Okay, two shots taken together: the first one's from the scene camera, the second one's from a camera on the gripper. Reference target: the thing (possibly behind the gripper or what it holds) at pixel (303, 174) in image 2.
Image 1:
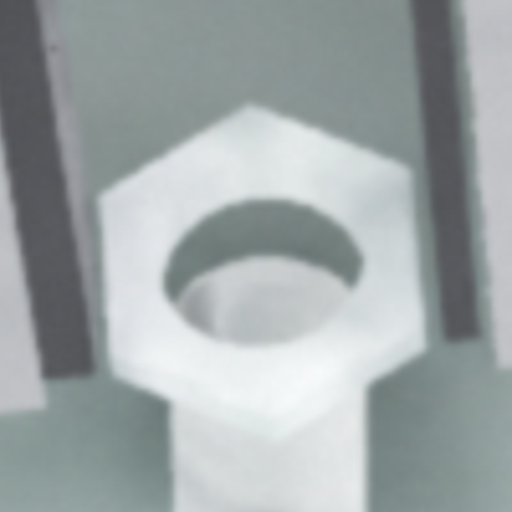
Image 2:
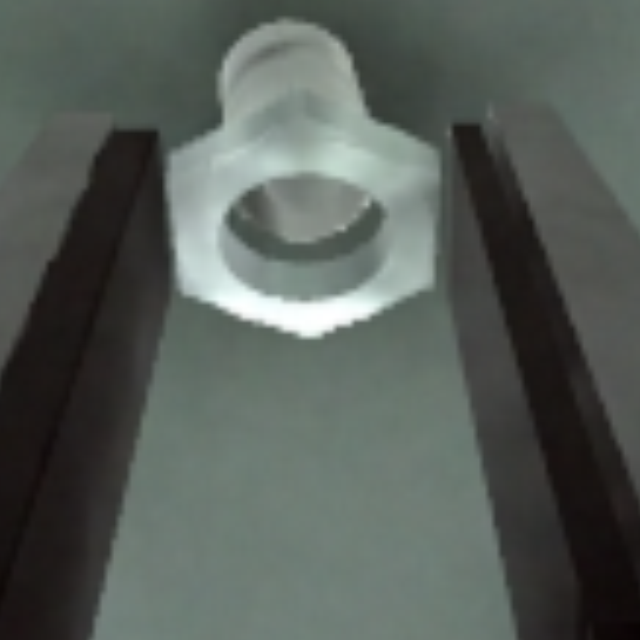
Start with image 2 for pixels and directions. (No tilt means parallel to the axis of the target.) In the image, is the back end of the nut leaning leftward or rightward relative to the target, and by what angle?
Leftward, 5.9°
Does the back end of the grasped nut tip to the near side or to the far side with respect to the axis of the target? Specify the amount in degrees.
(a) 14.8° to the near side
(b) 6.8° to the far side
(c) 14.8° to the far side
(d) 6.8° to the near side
c
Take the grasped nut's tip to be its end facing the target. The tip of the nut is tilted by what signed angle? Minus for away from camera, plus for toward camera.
+14.8°
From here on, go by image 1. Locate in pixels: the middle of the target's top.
(266, 319)
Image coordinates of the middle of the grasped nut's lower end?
(264, 287)
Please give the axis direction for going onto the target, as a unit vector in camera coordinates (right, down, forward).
[0.01, 0.68, 0.73]
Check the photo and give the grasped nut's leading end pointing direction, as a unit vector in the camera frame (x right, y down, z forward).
[0.07, 0.46, 0.88]
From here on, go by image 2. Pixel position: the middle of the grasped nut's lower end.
(305, 203)
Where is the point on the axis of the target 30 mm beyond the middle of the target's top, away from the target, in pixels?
(349, 446)
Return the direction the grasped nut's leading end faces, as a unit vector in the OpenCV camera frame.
[-0.04, -0.64, 0.77]
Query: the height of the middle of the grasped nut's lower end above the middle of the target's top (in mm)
3.2 mm
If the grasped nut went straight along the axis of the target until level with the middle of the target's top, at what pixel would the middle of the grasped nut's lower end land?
(301, 183)
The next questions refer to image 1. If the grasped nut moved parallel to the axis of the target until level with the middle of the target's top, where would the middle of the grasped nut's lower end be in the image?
(264, 327)
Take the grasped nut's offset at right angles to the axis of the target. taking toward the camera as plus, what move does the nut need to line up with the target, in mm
-0.6 mm
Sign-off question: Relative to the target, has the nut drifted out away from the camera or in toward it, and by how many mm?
In toward the camera, 0.6 mm
